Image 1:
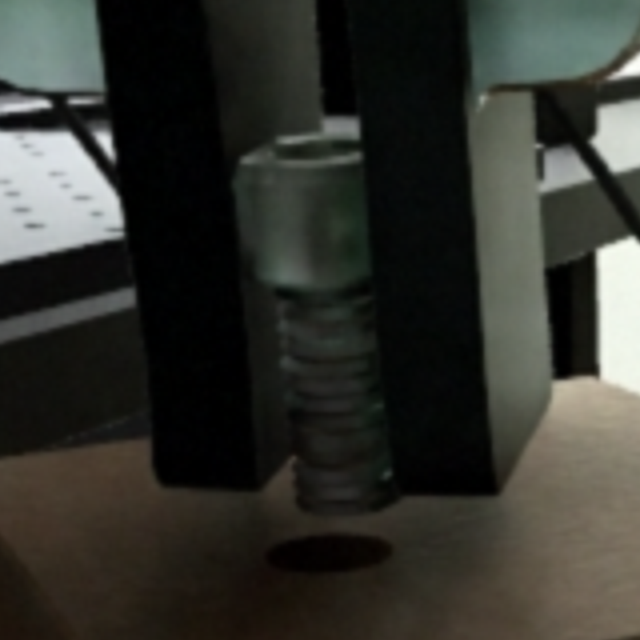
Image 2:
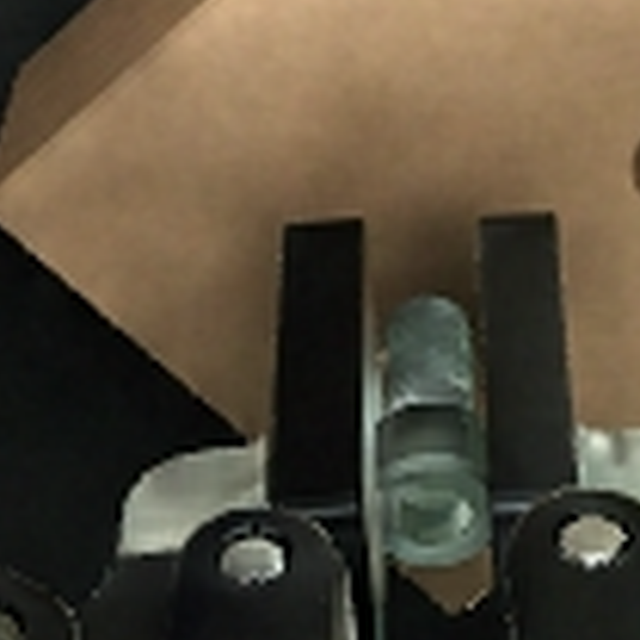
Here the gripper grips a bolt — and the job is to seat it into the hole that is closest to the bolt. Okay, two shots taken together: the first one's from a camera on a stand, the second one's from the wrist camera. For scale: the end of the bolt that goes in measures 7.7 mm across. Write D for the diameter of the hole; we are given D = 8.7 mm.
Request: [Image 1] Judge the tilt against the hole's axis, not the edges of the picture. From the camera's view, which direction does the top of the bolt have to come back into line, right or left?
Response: Right
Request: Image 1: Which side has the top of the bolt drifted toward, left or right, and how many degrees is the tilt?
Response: Left, 2°
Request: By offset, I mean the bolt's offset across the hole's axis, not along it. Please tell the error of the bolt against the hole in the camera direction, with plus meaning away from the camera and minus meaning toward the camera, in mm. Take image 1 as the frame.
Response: +4.6 mm
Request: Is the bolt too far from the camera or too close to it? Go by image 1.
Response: Too far from the camera, by 4.6 mm.
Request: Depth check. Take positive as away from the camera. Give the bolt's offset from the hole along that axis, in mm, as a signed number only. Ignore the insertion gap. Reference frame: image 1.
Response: +4.6
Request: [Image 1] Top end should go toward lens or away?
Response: away
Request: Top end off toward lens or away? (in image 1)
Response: toward
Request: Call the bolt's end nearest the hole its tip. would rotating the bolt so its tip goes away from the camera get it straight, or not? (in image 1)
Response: no
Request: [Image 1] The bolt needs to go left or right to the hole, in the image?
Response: Left
